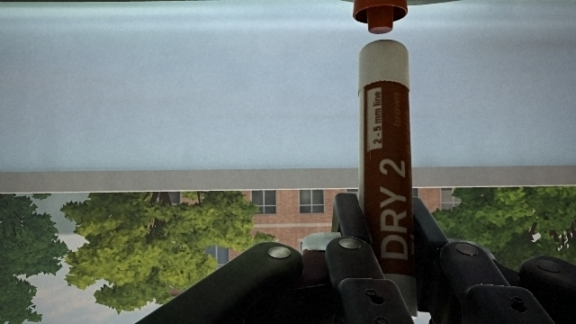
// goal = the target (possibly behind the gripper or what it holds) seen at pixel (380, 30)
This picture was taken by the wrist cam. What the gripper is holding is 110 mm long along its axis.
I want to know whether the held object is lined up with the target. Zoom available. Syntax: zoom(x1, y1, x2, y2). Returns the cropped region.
zoom(310, 0, 460, 150)
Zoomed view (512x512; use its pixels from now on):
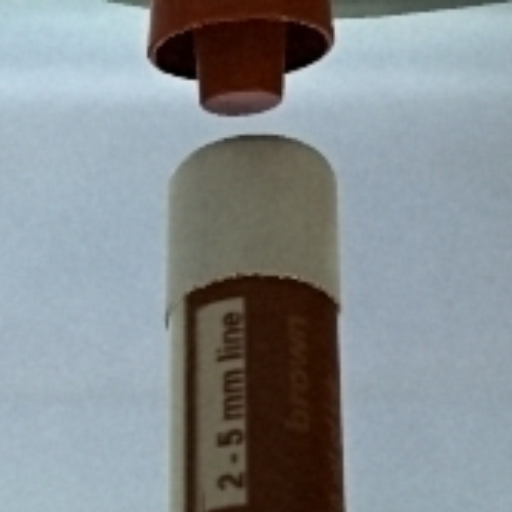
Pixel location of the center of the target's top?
x=241, y=104
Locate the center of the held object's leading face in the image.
x=250, y=181
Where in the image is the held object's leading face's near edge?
x=249, y=130
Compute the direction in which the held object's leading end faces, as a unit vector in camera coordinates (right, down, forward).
[0.05, -0.92, 0.38]
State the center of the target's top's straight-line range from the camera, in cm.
17.9 cm
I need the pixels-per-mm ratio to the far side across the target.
3.1
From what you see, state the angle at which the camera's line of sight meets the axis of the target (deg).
72
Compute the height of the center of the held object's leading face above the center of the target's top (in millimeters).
6.2
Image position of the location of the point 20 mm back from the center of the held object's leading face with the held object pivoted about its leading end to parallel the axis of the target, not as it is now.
x=255, y=369
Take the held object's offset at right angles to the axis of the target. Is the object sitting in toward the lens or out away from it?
out
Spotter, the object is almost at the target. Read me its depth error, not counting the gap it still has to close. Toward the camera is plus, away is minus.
-6.8 mm
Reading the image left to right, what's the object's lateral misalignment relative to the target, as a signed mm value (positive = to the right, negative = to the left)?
+0.7 mm
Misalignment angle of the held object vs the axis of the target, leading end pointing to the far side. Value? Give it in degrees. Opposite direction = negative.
19
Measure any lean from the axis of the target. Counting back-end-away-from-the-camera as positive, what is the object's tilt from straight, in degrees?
-19 degrees
